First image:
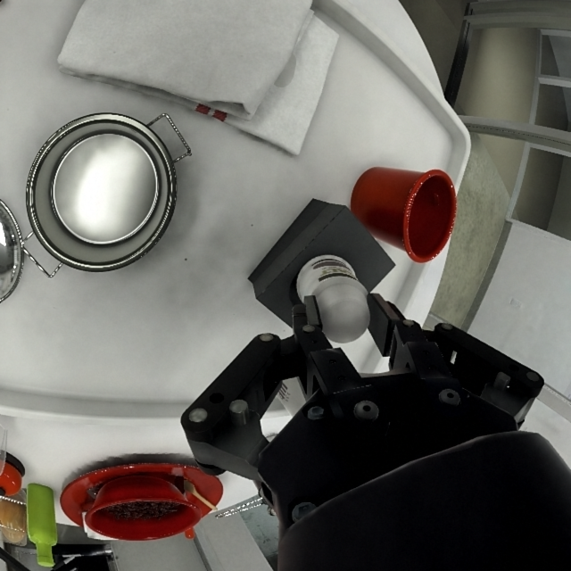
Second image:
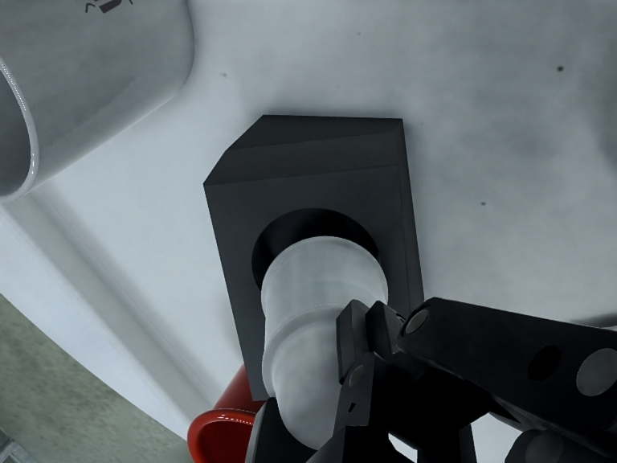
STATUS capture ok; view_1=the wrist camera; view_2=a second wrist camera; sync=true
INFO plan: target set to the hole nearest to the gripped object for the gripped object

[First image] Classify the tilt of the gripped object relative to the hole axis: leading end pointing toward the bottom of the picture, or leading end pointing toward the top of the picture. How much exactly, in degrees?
1° down
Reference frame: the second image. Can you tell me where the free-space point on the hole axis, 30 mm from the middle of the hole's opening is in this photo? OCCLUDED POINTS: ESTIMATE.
(308, 312)
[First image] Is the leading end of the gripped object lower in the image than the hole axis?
No
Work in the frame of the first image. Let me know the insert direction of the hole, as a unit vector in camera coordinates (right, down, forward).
[-0.17, -0.31, 0.93]
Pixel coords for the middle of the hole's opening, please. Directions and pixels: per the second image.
(315, 267)
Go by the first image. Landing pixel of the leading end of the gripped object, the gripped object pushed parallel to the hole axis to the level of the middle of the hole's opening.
(324, 282)
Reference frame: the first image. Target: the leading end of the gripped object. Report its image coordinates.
(326, 284)
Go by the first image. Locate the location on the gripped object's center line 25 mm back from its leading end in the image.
(332, 295)
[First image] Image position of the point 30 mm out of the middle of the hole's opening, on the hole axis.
(330, 306)
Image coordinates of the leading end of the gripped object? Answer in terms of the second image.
(324, 294)
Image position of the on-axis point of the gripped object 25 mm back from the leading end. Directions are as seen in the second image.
(327, 328)
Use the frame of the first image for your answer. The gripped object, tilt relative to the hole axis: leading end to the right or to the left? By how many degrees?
9° right
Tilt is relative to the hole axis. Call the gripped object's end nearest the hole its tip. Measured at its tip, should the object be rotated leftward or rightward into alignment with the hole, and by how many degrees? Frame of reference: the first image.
Leftward, 9°
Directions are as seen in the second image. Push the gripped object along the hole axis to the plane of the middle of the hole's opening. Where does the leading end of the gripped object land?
(325, 286)
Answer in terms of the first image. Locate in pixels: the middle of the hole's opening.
(318, 291)
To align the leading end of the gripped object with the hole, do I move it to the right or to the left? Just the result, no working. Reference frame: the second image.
Left
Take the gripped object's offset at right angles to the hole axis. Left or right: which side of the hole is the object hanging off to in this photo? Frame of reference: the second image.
right
